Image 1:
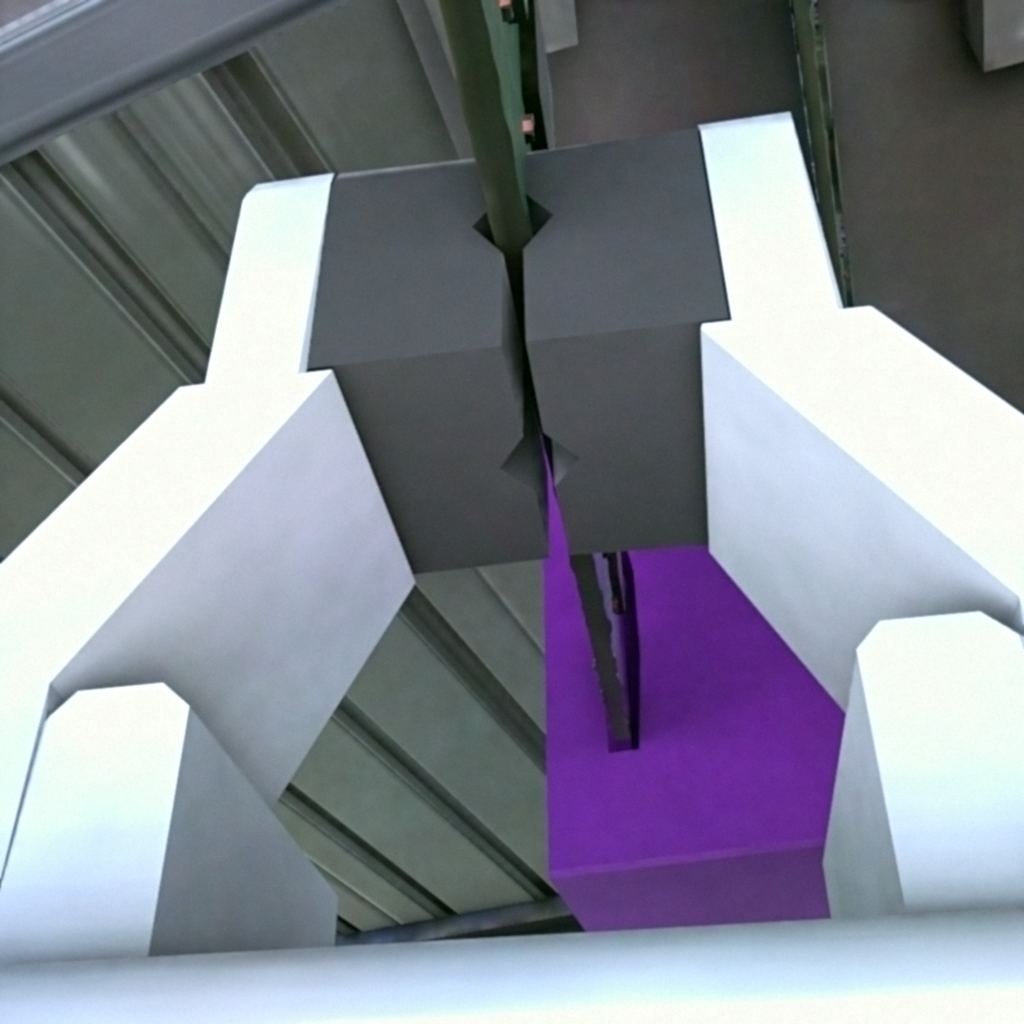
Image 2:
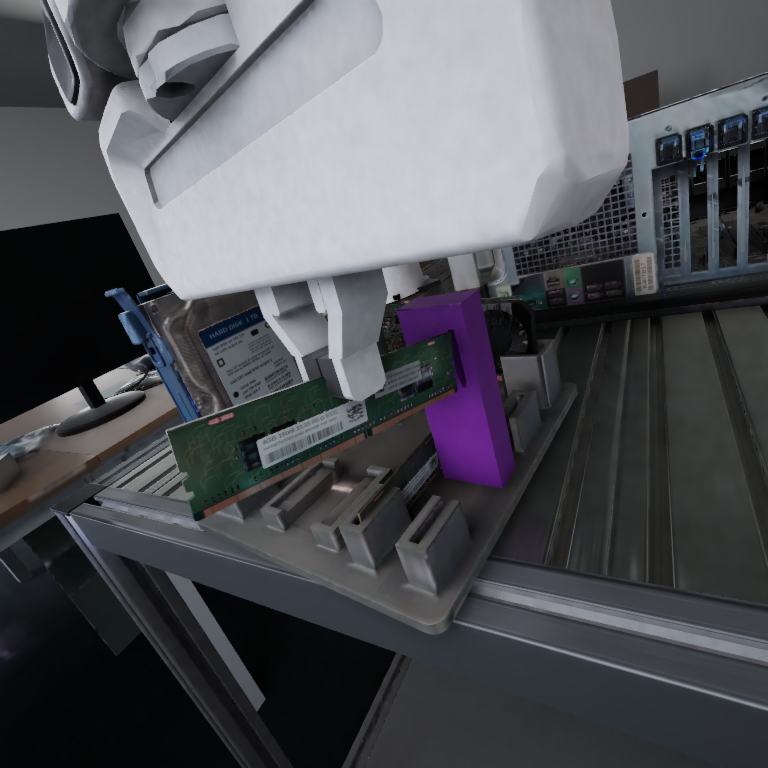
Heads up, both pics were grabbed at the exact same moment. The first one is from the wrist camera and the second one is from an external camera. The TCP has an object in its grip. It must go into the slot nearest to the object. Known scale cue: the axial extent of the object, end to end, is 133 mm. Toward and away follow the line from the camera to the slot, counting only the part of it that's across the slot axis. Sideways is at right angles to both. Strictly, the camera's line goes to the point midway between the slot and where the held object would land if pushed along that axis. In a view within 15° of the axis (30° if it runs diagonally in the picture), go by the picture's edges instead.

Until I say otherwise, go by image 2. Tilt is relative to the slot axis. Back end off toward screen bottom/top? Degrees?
Toward screen top, 13.3°
